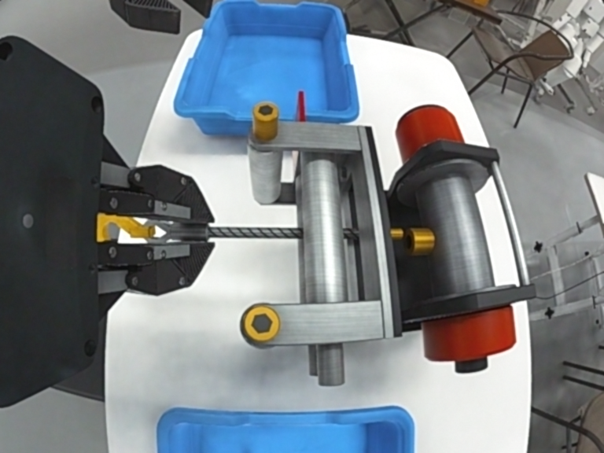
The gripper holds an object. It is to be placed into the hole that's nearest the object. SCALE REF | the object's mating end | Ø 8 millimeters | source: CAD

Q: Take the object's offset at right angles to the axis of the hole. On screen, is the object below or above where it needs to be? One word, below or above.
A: above

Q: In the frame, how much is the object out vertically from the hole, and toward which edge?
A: 6.0 mm, toward the top edge

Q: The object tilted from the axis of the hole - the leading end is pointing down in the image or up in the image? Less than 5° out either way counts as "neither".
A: neither

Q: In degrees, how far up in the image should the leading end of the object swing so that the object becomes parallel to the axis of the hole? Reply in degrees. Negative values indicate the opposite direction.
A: 0

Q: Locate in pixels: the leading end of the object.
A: (401, 234)

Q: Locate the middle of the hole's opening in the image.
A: (408, 241)

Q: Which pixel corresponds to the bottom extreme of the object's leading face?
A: (401, 239)

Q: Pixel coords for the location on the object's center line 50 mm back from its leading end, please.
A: (337, 233)

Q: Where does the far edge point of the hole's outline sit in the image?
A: (406, 241)

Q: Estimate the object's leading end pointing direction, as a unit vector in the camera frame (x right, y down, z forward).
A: [0.99, 0.01, 0.10]

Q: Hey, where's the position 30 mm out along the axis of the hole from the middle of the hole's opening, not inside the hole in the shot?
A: (371, 242)

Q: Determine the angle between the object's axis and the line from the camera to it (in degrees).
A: 65°

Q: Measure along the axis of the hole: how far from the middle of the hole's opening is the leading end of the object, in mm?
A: 4.2 mm

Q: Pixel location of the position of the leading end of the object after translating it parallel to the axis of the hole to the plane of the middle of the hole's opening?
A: (406, 234)
